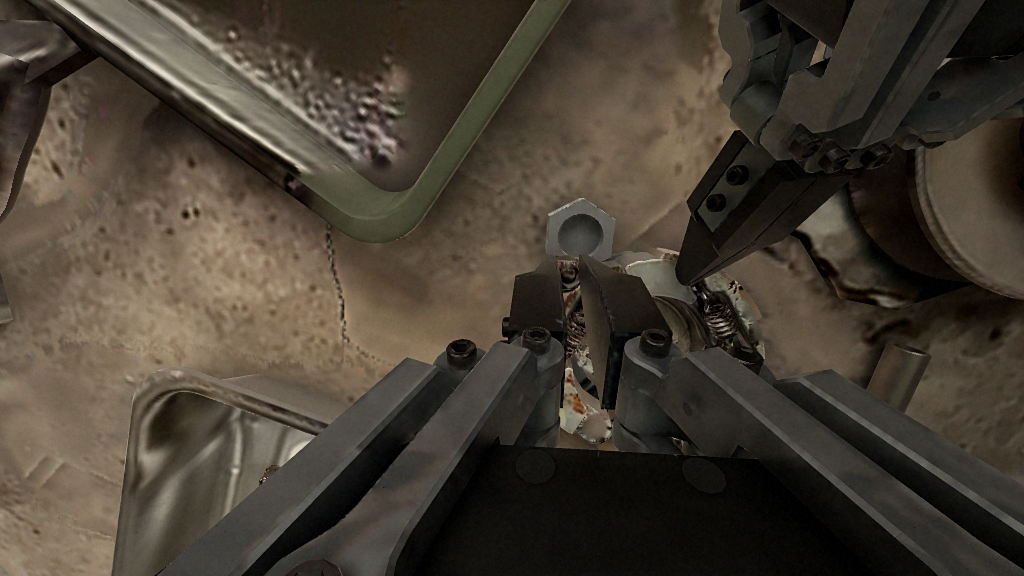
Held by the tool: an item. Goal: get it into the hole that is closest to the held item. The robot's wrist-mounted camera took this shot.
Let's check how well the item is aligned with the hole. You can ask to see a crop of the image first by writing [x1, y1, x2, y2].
[500, 180, 650, 330]
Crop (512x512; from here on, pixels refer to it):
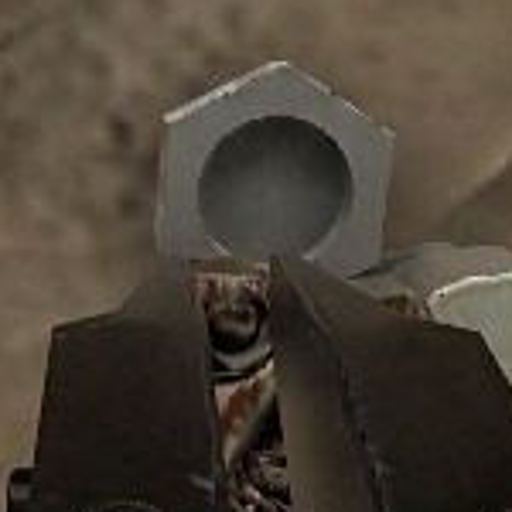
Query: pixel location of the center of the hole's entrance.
(275, 194)
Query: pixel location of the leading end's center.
(217, 320)
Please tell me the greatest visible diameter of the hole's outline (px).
159 px
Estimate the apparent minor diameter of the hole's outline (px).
152 px
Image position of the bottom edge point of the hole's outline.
(271, 271)
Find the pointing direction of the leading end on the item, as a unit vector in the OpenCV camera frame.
[-0.02, -0.12, 0.99]
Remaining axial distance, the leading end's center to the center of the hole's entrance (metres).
Can't tell exactly when looking along the axis: probably 0.0050 to 0.0220 m. A look from the side would help.
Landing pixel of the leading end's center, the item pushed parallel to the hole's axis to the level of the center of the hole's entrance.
(206, 290)
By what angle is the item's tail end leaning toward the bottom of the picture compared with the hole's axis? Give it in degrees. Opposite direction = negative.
-7
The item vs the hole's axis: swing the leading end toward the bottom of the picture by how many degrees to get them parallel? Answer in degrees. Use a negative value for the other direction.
-7
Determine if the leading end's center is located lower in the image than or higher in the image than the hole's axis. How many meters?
lower, 0.0119 m
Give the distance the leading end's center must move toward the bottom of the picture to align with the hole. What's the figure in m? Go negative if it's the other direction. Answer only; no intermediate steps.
-0.0119
